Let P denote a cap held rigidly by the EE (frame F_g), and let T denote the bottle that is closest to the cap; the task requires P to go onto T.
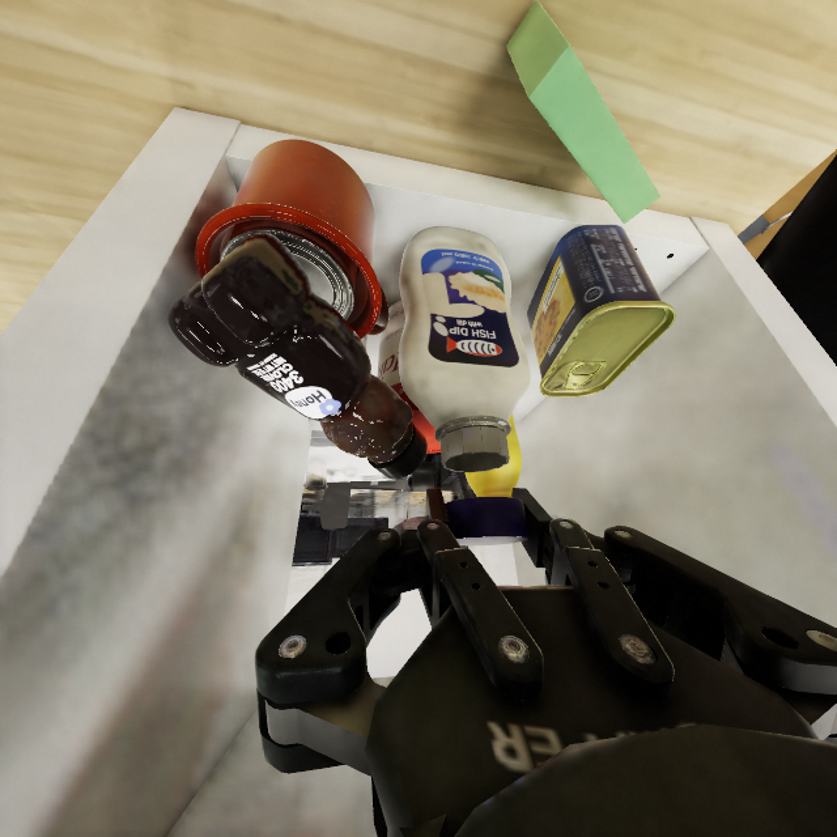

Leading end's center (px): (480, 505)
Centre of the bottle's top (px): (475, 463)
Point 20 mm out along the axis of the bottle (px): (479, 502)
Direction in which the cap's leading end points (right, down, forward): [-0.01, -0.89, 0.47]
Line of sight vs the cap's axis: 78°
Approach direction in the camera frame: [-0.02, -0.90, 0.44]
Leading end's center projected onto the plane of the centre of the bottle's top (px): (476, 464)
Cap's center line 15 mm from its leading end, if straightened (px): (483, 537)

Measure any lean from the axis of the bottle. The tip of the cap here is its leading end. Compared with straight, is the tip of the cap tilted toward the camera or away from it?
The tip is tilted 2° away from the camera.

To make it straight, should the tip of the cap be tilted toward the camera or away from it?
The tip should be tilted 2° toward the camera.

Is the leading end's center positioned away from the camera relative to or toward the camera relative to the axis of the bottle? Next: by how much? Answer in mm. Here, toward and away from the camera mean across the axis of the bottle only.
Unclear from this view: somewhere between 5 mm toward and 5 mm away. I'd look again from closer, or from another side.
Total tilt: 2°
